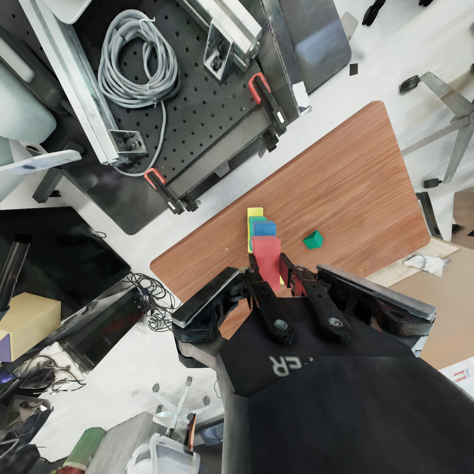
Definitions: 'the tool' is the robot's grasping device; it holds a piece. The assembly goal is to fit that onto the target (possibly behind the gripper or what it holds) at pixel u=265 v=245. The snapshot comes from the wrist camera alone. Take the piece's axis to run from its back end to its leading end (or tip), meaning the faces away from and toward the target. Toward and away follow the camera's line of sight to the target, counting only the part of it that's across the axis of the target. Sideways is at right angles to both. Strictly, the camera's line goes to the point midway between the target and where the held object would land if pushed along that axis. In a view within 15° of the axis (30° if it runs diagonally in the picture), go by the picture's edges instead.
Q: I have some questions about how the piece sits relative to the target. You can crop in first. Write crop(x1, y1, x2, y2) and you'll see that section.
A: crop(200, 190, 310, 300)
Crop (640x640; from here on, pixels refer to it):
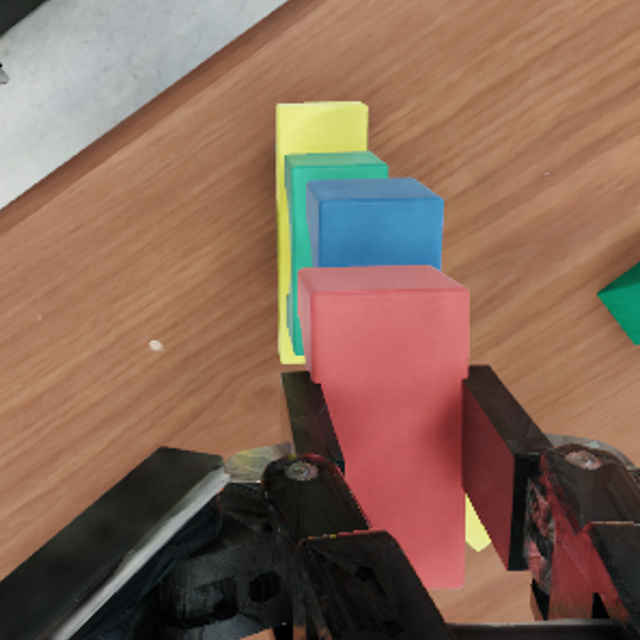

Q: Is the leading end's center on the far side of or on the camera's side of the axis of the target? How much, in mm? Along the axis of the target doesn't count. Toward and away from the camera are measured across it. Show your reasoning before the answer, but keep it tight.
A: Leading end at (364, 398), target at (378, 325)
Gap along the axis ≈ 14.3 mm
Pushed straight on, it lands at (354, 373)
Its miss has a component of 33.4 px away from the camera
Scale that way ≈ 3.9 px/mm
Offset = 33.4 / 3.9 = 8.6 mm
Answer: far side, 8.6 mm

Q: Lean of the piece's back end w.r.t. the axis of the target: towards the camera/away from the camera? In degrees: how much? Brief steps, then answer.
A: If it were straight, the piece would be seen about 26° from end-on
It's seen about 20° from end-on
Its back end leans 26 - 20 = 6° towards the camera, so its leading end points away from the camera
Answer: towards, 6°
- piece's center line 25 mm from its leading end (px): (385, 437)
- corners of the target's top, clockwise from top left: (318, 200), (446, 197), (434, 439), (316, 442)
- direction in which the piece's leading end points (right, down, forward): [0.01, -0.16, 0.99]
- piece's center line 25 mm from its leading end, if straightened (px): (386, 451)
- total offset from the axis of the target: 13.3 mm
